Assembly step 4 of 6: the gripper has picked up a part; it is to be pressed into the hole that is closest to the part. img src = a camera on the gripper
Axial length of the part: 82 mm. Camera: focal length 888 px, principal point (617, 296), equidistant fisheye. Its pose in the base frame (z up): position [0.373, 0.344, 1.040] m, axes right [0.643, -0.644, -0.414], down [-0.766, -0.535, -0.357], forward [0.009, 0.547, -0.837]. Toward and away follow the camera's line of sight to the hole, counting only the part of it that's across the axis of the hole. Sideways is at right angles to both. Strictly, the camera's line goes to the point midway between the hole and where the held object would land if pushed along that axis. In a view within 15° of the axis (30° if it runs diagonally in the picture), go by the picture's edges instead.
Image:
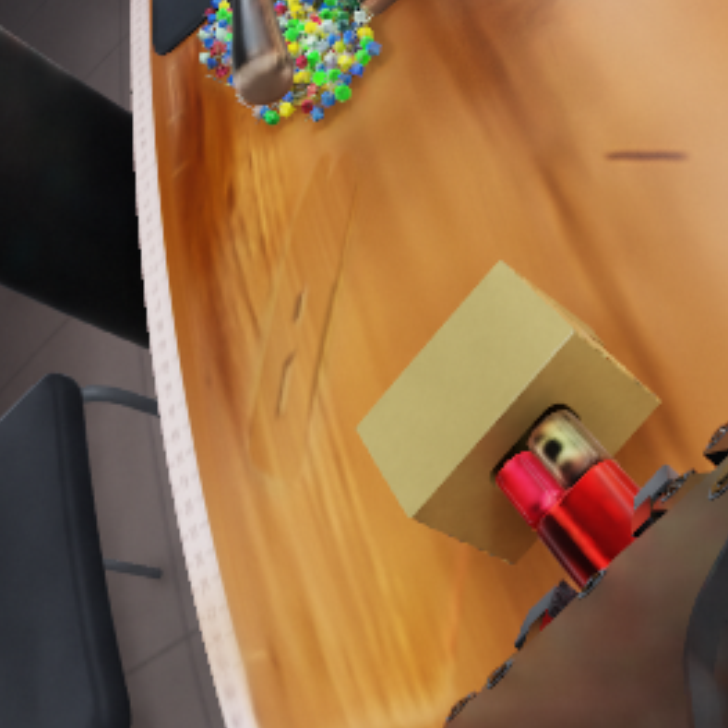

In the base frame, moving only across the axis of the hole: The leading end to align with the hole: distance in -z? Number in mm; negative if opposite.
1.9
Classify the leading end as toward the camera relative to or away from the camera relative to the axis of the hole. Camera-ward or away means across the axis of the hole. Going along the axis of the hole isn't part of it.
Toward
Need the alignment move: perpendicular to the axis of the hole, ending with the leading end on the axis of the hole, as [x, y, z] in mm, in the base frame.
[-0.5, -0.4, -1.9]
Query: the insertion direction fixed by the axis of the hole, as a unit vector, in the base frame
[0.00, 0.98, -0.21]
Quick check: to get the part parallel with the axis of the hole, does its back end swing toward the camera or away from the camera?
Toward
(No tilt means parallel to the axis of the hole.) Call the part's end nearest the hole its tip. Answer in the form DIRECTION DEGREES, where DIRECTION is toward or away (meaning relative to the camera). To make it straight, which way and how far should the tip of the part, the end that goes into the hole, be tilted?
away 5
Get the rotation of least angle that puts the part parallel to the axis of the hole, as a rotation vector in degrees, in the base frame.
[-5, 0, 2]
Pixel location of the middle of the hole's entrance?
(536, 450)
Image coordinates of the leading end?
(533, 447)
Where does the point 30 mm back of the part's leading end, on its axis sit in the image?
(616, 546)
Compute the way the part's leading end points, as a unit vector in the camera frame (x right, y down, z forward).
[-0.56, -0.51, 0.65]
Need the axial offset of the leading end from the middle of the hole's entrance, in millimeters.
0.8 mm
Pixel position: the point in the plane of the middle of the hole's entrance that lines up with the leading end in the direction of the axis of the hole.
(531, 445)
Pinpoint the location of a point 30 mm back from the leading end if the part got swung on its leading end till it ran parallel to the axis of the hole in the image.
(613, 539)
